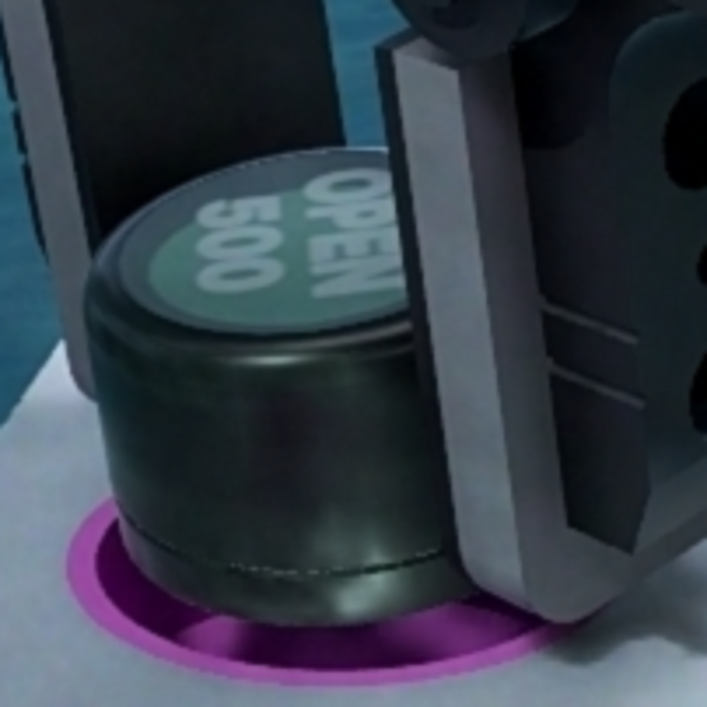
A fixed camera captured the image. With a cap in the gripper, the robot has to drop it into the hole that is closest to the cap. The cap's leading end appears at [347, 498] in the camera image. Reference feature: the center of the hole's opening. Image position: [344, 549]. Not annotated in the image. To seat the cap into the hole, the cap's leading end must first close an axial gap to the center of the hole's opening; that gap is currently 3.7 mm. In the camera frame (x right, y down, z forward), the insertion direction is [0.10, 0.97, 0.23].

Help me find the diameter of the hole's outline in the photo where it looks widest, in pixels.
504
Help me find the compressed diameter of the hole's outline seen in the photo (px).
225
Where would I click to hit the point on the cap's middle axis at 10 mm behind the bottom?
[325, 363]
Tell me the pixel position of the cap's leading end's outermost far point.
[337, 384]
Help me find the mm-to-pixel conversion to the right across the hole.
15.5
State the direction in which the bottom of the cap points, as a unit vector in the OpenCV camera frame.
[0.19, 0.93, 0.32]
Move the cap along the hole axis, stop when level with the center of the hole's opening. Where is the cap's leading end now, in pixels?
[350, 550]
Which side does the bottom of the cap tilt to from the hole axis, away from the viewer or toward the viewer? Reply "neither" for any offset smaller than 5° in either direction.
away
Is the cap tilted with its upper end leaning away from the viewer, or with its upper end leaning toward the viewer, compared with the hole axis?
toward
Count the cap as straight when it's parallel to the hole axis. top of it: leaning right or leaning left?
left
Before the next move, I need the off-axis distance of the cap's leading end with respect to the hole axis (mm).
0.4
